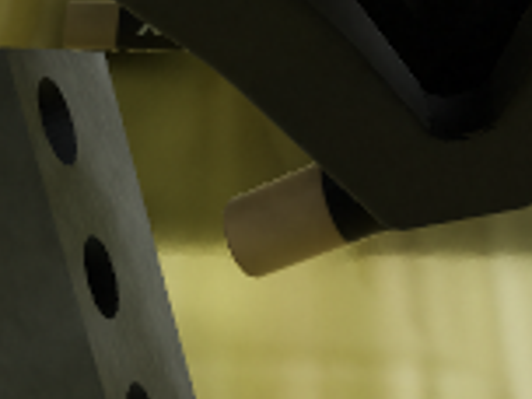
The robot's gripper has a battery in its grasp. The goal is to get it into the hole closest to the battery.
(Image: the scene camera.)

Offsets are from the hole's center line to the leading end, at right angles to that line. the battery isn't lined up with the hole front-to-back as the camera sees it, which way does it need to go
back, away from the camera
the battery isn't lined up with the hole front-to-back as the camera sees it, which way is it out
forward, toward the camera
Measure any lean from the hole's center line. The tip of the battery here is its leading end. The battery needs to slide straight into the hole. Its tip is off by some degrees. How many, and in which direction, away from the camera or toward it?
9 degrees, away from the camera.
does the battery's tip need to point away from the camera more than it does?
no
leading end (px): (241, 240)
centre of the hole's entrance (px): (101, 277)
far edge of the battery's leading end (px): (255, 235)
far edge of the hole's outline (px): (115, 273)
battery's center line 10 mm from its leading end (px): (321, 208)
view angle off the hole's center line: 71 deg
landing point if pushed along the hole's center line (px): (90, 284)
